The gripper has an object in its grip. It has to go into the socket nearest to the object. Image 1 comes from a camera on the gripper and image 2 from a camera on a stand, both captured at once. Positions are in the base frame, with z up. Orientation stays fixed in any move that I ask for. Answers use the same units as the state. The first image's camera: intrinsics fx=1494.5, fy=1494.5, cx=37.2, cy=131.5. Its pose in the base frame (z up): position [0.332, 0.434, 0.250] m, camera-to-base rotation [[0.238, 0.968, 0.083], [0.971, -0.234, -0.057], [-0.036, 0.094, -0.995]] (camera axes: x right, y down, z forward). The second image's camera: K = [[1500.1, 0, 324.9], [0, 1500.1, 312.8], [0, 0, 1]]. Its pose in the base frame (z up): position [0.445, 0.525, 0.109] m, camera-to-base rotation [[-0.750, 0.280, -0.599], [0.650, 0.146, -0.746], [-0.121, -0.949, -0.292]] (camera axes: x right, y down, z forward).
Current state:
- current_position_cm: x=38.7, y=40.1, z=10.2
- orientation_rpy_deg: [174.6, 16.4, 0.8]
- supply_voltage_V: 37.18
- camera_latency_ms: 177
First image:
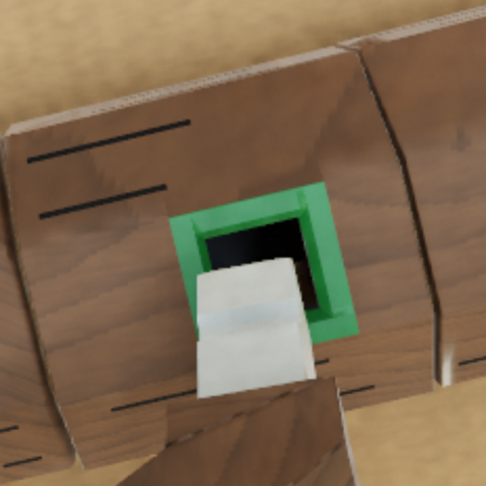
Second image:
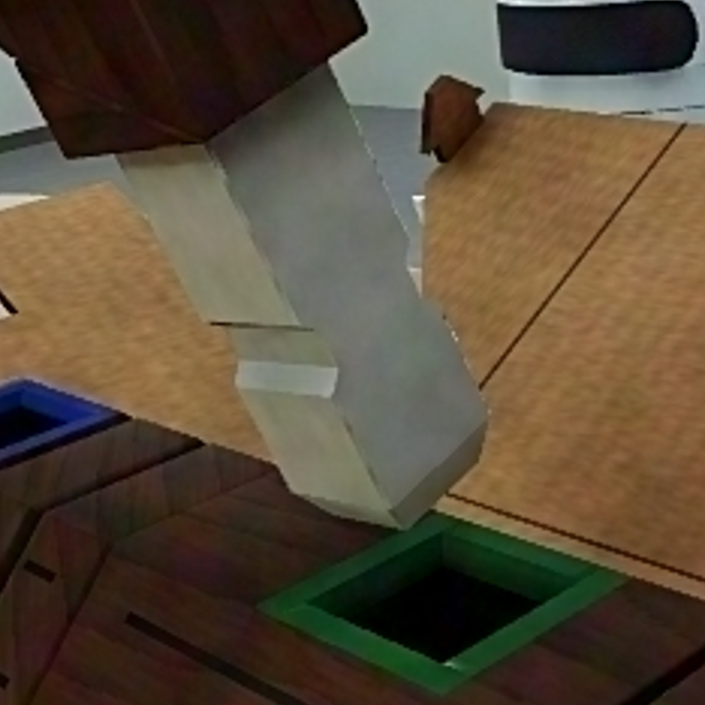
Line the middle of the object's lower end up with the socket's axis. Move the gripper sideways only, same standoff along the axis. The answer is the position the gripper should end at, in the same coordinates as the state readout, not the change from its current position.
x=38.7, y=40.3, z=10.2
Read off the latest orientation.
[174.6, 16.4, 0.8]
